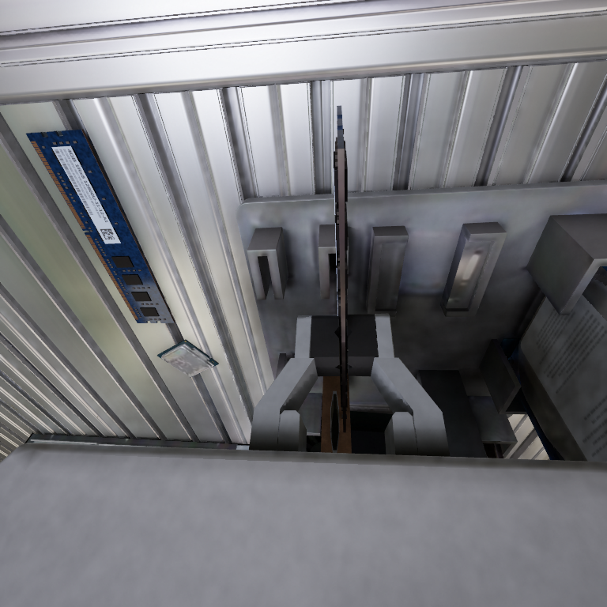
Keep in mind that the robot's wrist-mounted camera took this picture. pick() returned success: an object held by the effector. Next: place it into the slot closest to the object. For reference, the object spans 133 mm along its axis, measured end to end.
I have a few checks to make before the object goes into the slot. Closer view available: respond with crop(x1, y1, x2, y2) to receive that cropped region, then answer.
crop(220, 200, 500, 480)
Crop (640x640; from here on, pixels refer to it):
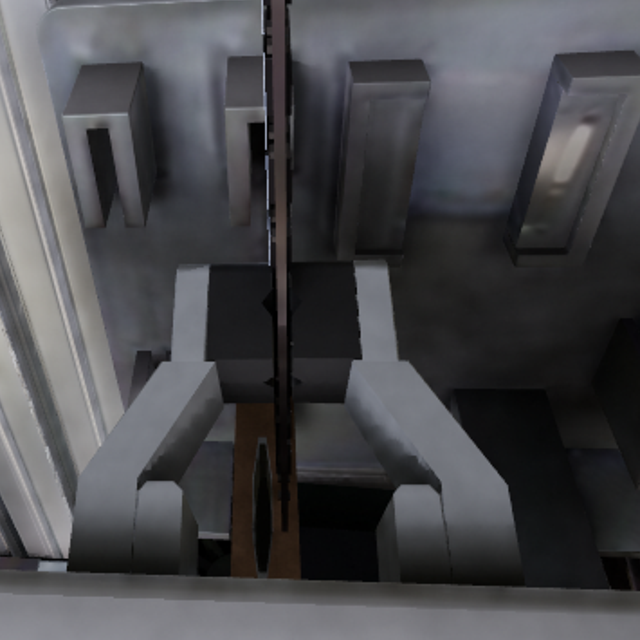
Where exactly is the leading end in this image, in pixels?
(283, 466)
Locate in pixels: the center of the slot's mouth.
(262, 503)
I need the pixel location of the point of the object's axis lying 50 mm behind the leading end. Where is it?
(281, 332)
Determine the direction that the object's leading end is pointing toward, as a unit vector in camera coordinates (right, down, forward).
[0.09, 0.70, 0.71]
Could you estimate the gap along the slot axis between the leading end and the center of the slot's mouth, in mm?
5 mm
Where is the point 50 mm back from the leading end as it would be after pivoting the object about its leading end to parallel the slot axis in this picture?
(284, 319)
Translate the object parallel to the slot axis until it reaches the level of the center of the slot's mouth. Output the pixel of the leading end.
(283, 477)
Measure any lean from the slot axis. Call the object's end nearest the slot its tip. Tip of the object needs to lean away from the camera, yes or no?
No
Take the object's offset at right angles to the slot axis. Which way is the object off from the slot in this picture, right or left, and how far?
Right, 5 mm
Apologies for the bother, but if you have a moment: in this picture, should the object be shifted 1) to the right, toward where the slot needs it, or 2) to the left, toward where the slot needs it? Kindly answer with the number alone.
2
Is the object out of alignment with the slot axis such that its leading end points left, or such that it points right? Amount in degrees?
right, 1 degree
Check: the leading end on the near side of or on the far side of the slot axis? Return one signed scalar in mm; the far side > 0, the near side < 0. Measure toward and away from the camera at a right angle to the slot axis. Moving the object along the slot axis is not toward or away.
+7
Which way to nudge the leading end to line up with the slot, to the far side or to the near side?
near side
